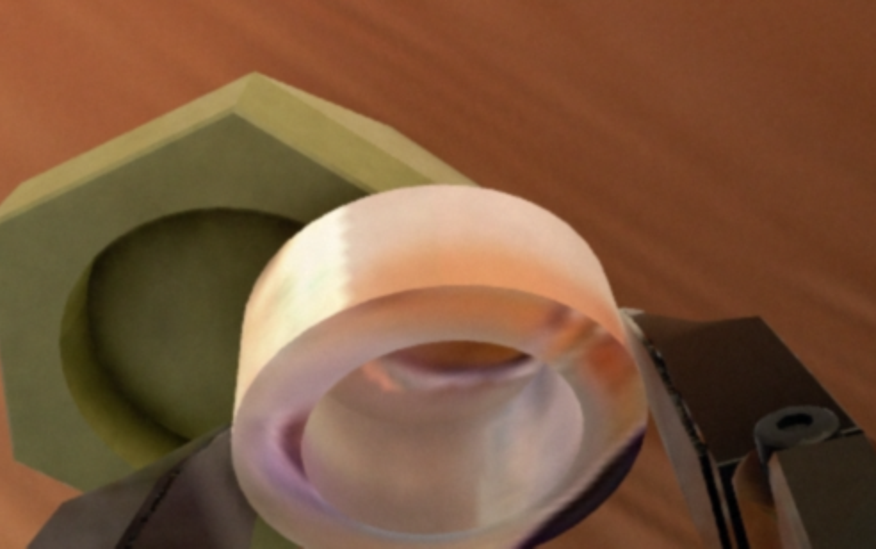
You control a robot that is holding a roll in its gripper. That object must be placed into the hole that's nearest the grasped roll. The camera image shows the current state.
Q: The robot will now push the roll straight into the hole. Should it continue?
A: Not yet. Tilt the roll's back end 8° left and 8° to the near side, pivoting on its leading end. Shift the roll 25 mm left and 15 mm to the far side. Then slide it straight in.
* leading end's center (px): [431, 337]
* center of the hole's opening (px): [239, 365]
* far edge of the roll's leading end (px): [394, 461]
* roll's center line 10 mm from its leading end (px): [438, 391]
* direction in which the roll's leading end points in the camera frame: [-0.13, -0.57, 0.81]
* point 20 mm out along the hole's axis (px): [208, 458]
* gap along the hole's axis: 7 mm
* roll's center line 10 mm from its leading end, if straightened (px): [429, 381]
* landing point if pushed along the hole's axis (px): [432, 310]
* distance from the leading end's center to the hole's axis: 29 mm
